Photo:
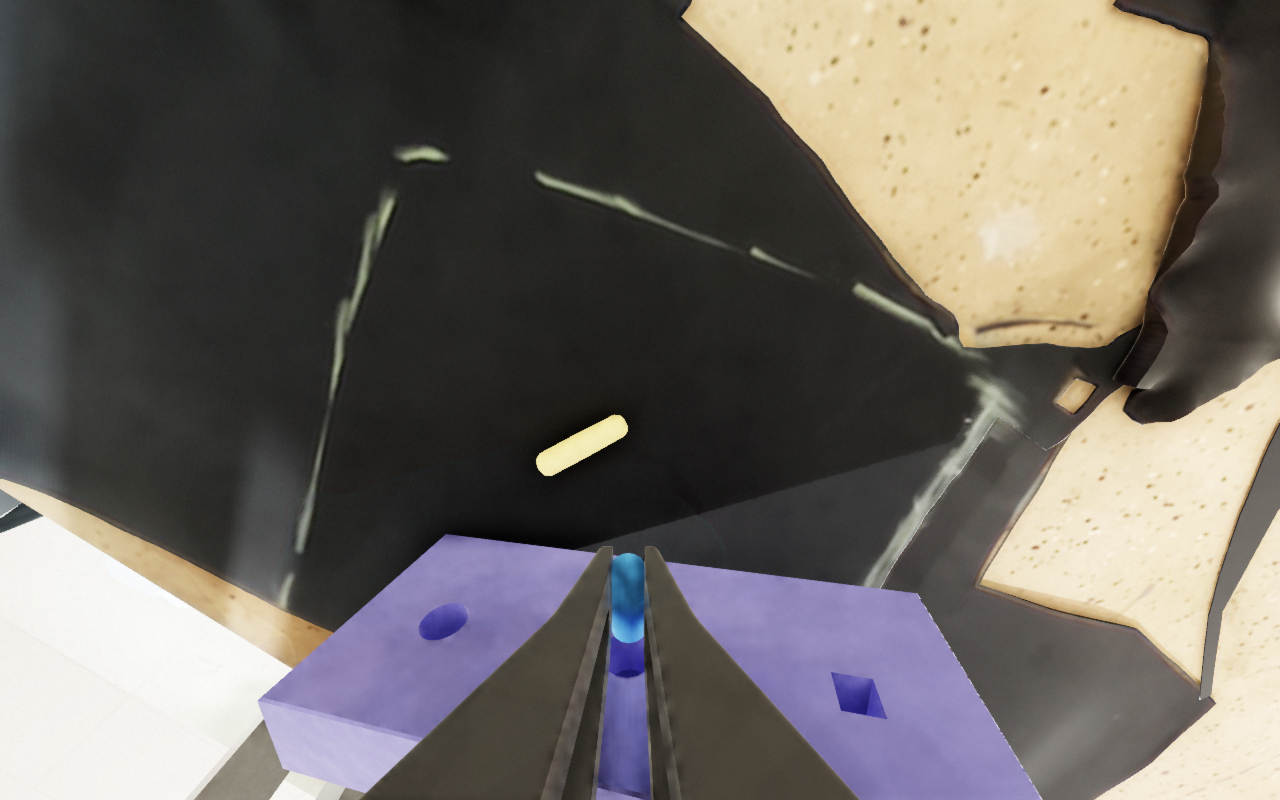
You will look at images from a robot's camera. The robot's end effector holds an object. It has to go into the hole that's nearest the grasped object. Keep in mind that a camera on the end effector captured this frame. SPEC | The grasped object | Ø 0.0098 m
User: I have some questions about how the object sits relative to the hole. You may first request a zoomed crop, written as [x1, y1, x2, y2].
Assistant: [510, 490, 810, 790]
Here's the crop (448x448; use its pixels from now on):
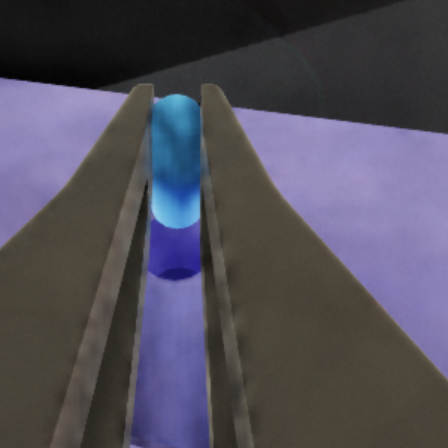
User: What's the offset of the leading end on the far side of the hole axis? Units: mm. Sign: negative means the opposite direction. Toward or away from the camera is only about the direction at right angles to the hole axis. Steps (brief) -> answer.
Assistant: Leading end at [178, 208], hole at [176, 244]
Gap along the axis ≈ 12.7 mm
Pushed straight in, it lands at [180, 262]
Its miss has a component of 18.4 px to the near side
Scale that way ≈ 4.64 px/mm
Offset = 18.4 / 4.64 = 4.0 mm
Answer: -4.0
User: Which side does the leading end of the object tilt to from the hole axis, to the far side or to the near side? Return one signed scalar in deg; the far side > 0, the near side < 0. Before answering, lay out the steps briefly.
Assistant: Leading end at [178, 208]
20 mm back along its center line: [176, 131]
If it were straight, that would be at [175, 117]
The difference has a component of 12.1 px to the near side
At about 3.99 px/mm, that's 12.1 / 3.99 = 3.0 mm
Its back end leans asin(3.0 / 20) = 9° that way, so its leading end points to the far side
Answer: 9
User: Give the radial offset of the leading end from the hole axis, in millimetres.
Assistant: 4.0
